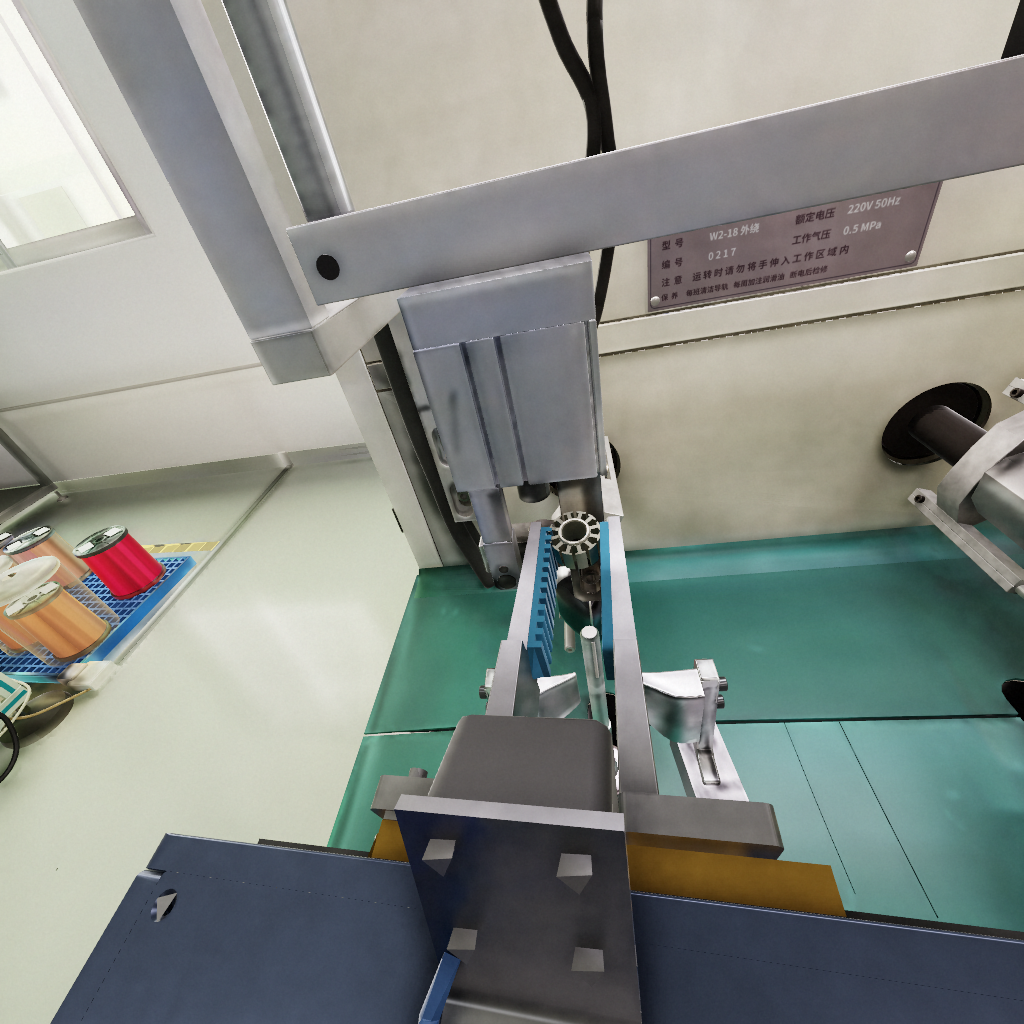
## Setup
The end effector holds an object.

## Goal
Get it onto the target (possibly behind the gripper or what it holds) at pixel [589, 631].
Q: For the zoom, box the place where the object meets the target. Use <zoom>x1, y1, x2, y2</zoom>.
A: <zoom>490, 530, 660, 700</zoom>
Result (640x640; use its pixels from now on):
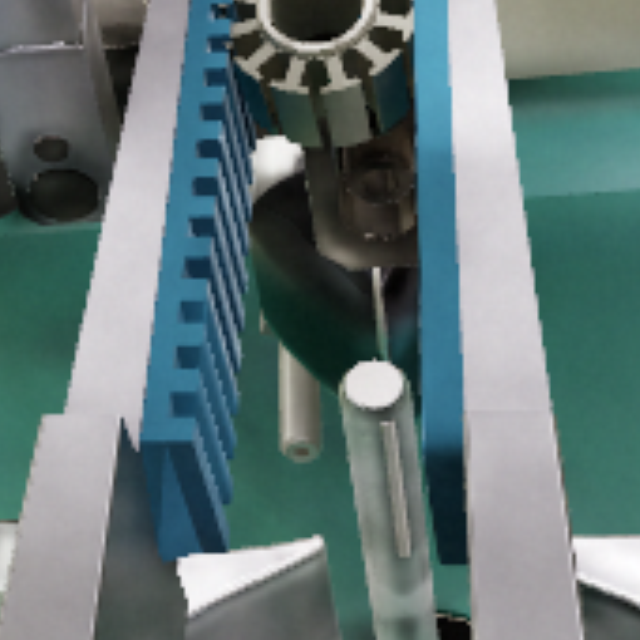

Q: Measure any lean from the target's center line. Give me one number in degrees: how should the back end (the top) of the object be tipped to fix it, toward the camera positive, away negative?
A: -15°

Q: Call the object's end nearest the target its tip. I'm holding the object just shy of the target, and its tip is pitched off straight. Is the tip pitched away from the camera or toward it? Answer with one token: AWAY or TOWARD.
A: AWAY

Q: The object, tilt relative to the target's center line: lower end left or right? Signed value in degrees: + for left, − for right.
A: -3

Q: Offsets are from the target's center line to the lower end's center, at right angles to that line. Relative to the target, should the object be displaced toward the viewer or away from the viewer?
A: Toward the viewer

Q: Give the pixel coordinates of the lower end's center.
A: (330, 71)

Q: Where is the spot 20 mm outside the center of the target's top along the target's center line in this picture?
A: (356, 253)

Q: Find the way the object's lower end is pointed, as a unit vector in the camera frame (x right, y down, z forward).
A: [0.23, 0.59, 0.77]

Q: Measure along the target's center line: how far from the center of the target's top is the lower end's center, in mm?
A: 38.7 mm

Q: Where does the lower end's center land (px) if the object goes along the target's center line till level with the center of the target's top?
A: (365, 338)
